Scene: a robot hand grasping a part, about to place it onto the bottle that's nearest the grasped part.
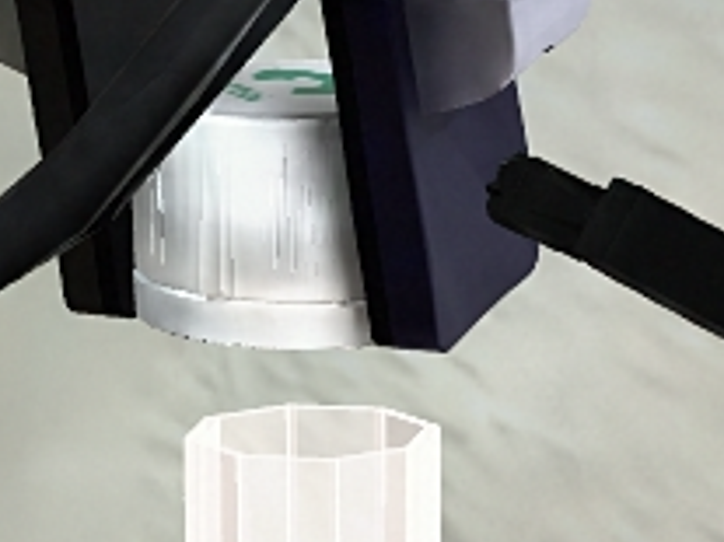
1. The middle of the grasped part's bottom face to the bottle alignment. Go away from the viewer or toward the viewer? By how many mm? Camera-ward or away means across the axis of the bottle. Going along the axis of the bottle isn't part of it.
away, 4 mm
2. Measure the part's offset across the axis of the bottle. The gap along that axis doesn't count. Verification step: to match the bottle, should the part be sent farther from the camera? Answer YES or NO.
YES
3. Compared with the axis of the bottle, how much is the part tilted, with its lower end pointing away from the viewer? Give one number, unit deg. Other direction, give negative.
0
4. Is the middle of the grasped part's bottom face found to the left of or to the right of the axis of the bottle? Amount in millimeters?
left, 1 mm
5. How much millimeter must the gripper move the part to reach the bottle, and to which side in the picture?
1 mm to the right
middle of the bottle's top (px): (311, 431)
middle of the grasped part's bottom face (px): (298, 318)
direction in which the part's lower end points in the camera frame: [0.04, 0.97, 0.24]
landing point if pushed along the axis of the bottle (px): (299, 440)
